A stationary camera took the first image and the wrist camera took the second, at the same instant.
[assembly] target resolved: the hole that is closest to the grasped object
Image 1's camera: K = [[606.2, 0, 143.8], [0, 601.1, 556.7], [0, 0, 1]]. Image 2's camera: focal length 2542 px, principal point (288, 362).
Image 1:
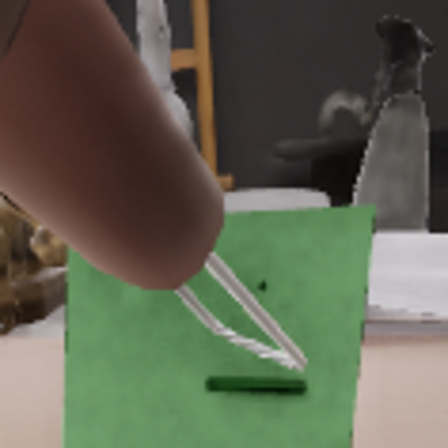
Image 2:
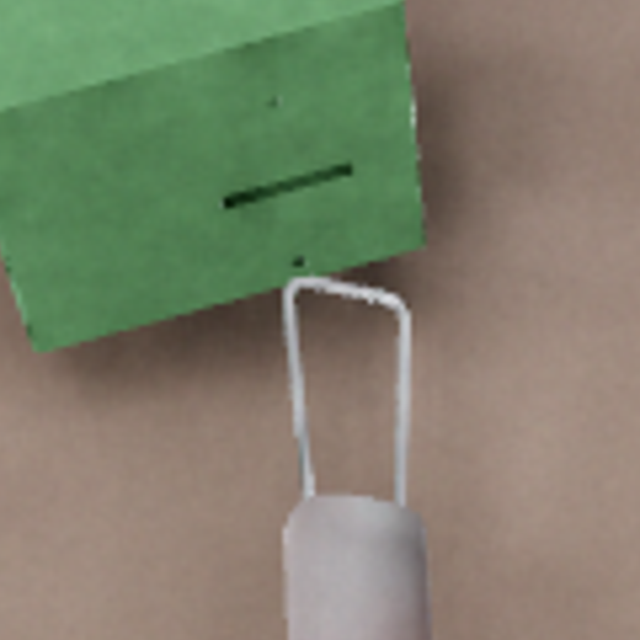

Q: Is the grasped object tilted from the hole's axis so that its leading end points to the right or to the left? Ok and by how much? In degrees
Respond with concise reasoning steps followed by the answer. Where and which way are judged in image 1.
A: Leading end at (264, 351)
30 mm back along its center line: (137, 216)
If it were straight, that would be at (229, 268)
The difference has a component of 95.6 px to the left
At about 14.43 px/mm, that's 95.6 / 14.43 = 6.6 mm
Its tail end leans asin(6.6 / 30) = 13° that way, so its leading end points to the right
Answer: Right, 13 degrees
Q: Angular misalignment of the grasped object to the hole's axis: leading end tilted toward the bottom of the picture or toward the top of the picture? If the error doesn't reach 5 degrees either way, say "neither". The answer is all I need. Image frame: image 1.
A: Down
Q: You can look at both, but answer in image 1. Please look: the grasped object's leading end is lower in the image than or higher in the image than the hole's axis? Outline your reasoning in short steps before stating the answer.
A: Leading end at (264, 351), hole at (255, 385)
Gap along the axis ≈ 14.4 mm
Pushed straight in, it lands at (272, 371)
Its miss has a component of 14.0 px toward the top of the picture
Scale that way ≈ 7.47 px/mm
Offset = 14.0 / 7.47 = 1.9 mm
Answer: Higher
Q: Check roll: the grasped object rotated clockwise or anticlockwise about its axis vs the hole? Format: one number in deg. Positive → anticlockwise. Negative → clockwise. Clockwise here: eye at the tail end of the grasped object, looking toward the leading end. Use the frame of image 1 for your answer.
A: -24
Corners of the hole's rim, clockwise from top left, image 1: (206, 377), (307, 378), (306, 394), (205, 392)
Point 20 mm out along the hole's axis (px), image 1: (237, 361)
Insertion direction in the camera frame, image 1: [0.27, -0.14, 0.95]
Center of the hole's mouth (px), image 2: (286, 186)
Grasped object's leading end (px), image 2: (345, 284)
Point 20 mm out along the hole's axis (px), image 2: (341, 349)
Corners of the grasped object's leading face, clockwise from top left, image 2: (291, 269), (403, 292), (399, 298), (288, 276)
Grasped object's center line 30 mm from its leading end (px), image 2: (356, 542)
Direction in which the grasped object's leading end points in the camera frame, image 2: [-0.02, -0.77, 0.64]
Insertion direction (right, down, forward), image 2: [-0.26, -0.80, 0.54]
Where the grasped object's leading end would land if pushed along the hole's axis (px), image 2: (306, 168)
